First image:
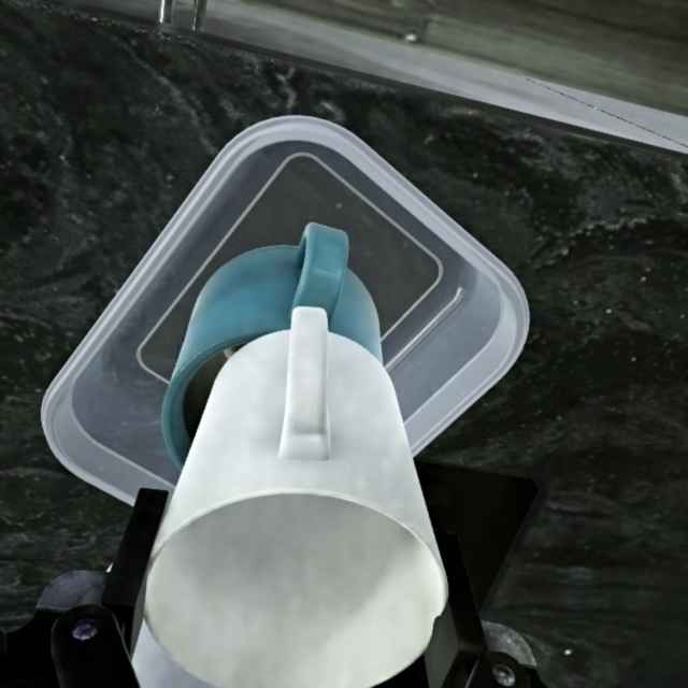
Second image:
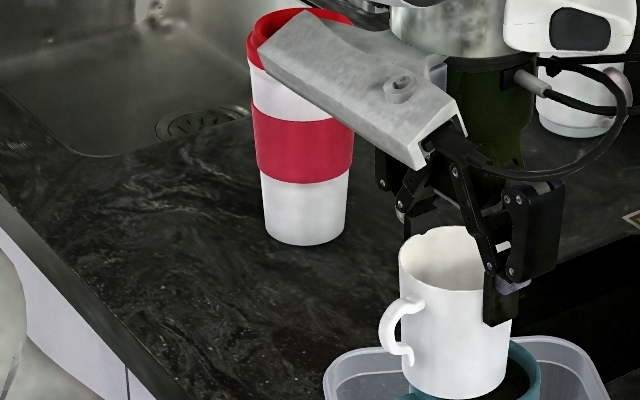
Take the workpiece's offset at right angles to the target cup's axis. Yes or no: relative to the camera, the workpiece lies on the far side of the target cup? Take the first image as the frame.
No
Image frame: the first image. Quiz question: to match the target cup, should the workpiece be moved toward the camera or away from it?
Away from it
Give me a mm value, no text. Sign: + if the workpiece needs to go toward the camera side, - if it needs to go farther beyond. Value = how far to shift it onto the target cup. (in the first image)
-10.4
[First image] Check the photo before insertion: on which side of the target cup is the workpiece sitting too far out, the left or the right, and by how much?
The right, 9.2 mm
